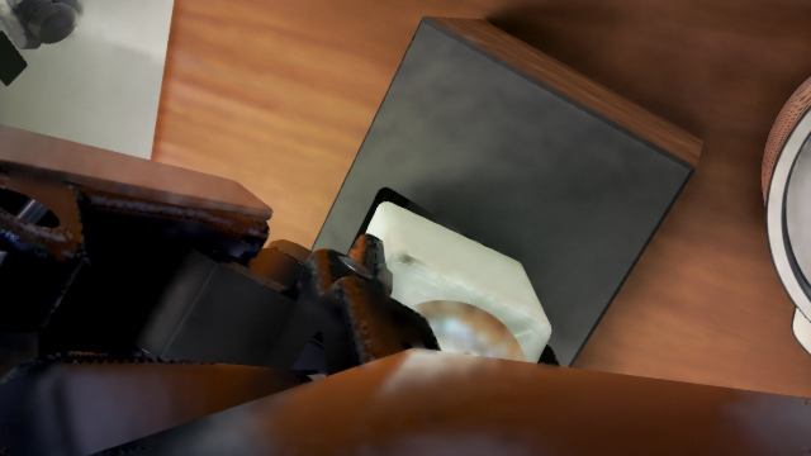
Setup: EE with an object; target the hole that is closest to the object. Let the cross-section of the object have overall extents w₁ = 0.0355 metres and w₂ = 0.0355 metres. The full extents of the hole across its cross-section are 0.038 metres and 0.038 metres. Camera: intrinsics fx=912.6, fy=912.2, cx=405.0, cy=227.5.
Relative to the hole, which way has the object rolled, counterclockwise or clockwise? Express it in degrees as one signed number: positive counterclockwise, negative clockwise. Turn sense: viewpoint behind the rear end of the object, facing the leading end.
3
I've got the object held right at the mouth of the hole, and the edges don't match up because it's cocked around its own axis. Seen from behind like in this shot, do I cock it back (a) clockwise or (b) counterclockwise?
a
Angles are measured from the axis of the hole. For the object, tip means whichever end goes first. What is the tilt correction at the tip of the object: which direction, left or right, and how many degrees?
Right, 21°
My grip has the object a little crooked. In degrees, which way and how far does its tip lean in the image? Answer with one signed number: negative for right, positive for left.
21°
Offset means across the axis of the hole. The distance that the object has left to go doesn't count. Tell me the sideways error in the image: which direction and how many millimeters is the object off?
Right, 4.5 mm
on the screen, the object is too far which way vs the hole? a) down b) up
b
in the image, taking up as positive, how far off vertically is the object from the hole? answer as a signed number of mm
+0.7 mm
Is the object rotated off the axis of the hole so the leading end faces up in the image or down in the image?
Down
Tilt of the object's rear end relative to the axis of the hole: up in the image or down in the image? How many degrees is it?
Up, 6 degrees
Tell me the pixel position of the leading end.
(420, 303)
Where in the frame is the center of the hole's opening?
(415, 292)
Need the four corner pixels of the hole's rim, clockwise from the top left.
(381, 183), (523, 268), (447, 399), (316, 315)
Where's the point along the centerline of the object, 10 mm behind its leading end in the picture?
(422, 311)
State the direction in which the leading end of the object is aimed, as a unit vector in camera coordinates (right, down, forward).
[-0.04, -0.11, 0.99]
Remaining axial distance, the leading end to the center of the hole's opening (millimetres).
9.7 mm
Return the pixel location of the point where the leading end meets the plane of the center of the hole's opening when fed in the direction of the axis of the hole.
(433, 291)
